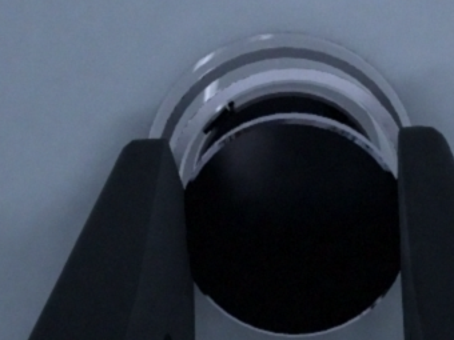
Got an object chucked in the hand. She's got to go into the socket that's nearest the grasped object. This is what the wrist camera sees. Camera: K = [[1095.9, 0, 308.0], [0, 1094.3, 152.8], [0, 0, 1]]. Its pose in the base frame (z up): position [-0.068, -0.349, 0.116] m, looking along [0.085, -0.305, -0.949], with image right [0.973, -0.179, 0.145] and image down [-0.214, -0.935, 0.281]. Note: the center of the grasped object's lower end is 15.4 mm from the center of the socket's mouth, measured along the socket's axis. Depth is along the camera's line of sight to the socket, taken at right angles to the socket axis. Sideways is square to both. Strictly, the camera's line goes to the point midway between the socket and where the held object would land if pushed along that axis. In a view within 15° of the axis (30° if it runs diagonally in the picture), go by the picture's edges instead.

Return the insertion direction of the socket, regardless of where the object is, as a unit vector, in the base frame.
[0.00, 0.00, -1.00]
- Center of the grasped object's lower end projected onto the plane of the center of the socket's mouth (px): [274, 169]

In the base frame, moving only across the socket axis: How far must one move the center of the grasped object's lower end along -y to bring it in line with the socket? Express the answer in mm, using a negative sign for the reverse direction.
+3
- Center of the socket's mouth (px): [290, 189]

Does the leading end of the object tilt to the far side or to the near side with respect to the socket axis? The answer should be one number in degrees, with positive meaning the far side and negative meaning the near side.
+5
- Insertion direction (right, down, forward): [-0.14, -0.28, 0.95]

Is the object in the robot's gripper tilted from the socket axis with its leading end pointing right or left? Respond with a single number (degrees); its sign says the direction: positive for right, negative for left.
+9

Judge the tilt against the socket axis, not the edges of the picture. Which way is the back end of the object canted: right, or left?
It's canted left.

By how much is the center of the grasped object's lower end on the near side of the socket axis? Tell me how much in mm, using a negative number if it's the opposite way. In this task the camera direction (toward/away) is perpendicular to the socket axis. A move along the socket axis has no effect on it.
+3

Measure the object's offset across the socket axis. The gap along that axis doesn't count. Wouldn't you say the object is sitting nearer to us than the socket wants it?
Yes
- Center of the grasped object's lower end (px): [294, 220]
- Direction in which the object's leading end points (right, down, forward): [0.03, -0.26, 0.97]

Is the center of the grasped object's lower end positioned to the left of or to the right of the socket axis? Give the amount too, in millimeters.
Left, 1 mm

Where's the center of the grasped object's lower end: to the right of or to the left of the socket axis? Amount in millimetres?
Left, 1 mm
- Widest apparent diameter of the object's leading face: 224 px
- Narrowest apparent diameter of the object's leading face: 212 px
